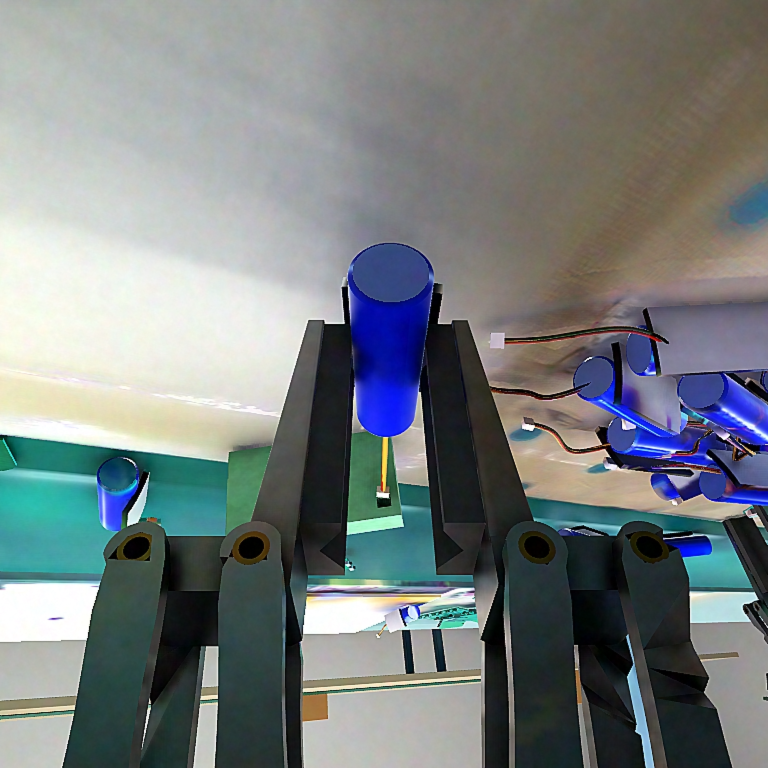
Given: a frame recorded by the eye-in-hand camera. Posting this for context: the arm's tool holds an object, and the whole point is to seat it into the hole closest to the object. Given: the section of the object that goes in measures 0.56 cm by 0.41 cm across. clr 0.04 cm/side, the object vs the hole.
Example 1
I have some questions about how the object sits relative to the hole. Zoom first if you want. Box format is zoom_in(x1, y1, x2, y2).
zoom_in(340, 460, 440, 560)
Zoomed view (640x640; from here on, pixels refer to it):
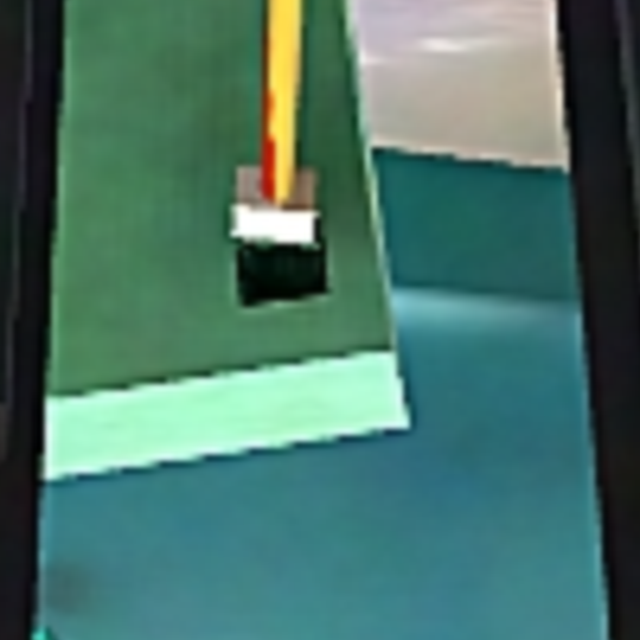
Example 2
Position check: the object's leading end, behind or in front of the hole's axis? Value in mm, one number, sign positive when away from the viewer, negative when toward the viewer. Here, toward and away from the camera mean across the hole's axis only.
+2.9
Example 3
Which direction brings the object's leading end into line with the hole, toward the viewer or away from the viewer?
Toward
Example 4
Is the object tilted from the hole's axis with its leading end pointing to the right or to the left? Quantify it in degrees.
6° left
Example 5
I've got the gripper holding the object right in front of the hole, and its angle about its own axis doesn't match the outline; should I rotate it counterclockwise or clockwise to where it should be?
Rotate it 10° counterclockwise.
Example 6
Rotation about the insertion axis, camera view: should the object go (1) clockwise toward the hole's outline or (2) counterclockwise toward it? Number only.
2
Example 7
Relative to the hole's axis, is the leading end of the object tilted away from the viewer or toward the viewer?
Away
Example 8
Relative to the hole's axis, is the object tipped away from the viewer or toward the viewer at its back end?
Toward
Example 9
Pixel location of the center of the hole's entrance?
x=281, y=268
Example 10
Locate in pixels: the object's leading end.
x=274, y=216
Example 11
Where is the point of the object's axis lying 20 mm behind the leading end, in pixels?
x=278, y=117
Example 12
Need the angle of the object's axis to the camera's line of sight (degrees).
19
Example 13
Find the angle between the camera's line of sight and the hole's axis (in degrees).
20
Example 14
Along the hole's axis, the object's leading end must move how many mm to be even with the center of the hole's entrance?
2.4 mm
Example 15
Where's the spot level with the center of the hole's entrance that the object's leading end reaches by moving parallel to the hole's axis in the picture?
x=278, y=227
